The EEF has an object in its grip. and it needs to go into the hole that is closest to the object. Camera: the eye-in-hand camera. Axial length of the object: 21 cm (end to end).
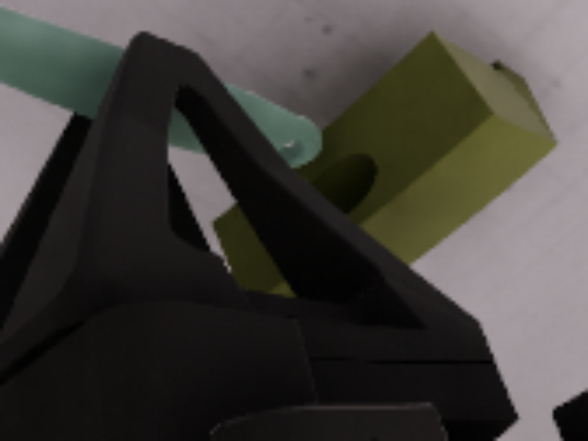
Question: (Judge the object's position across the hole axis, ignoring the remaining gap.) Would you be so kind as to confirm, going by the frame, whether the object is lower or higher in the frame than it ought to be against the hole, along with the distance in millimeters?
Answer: Higher, 7.7 mm
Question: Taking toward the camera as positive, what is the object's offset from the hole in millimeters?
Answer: -5.9 mm
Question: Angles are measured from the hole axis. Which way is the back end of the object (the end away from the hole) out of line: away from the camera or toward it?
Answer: Away from the camera
